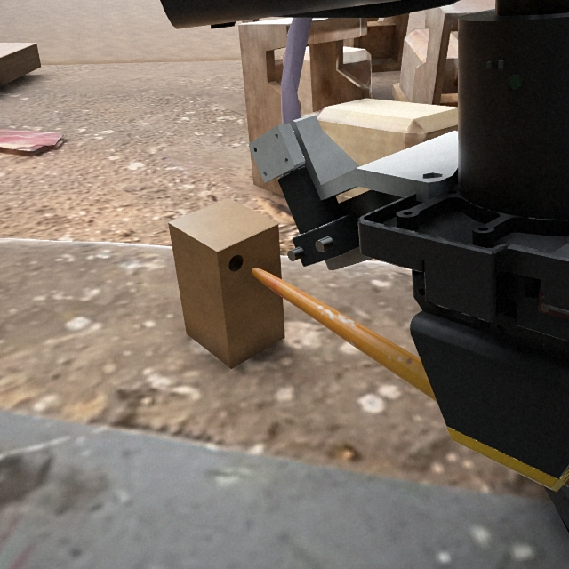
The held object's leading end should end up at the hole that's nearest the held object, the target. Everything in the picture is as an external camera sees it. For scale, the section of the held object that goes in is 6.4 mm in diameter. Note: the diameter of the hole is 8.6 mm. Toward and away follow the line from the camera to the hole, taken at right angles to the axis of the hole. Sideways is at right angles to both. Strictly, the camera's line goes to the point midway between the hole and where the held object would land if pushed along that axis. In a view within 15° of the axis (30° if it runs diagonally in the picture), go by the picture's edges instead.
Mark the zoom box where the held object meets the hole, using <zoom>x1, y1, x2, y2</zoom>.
<zoom>210, 210, 310, 310</zoom>
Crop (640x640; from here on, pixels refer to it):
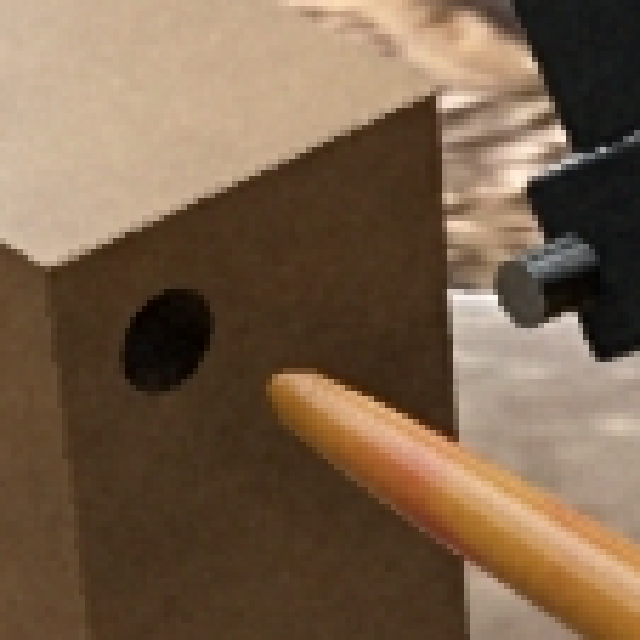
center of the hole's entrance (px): [167, 340]
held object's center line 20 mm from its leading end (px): [458, 498]
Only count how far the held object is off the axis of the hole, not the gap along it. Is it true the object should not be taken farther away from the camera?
Yes
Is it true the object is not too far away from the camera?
No
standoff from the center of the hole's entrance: 5.7 mm
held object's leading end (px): [277, 385]
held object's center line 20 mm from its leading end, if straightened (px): [454, 489]
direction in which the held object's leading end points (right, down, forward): [-0.68, -0.42, 0.60]
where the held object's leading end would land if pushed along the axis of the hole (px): [229, 356]
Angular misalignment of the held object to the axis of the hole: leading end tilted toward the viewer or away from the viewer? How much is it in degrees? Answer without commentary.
2.7° toward
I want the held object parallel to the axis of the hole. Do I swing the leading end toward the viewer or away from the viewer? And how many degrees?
2.7° away
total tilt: 2.9°
